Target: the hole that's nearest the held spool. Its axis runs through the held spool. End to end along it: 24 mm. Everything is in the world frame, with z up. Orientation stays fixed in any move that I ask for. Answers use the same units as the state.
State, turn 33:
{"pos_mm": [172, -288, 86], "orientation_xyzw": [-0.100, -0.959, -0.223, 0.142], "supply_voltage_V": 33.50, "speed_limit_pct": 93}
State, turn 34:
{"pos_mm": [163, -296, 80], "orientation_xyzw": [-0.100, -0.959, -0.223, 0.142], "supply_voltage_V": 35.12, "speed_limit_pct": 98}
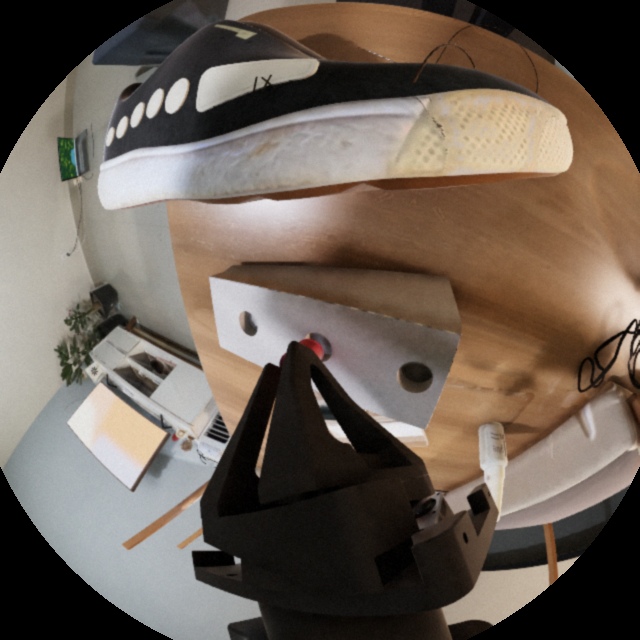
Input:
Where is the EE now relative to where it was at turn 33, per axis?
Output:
[-9, -8, -6]
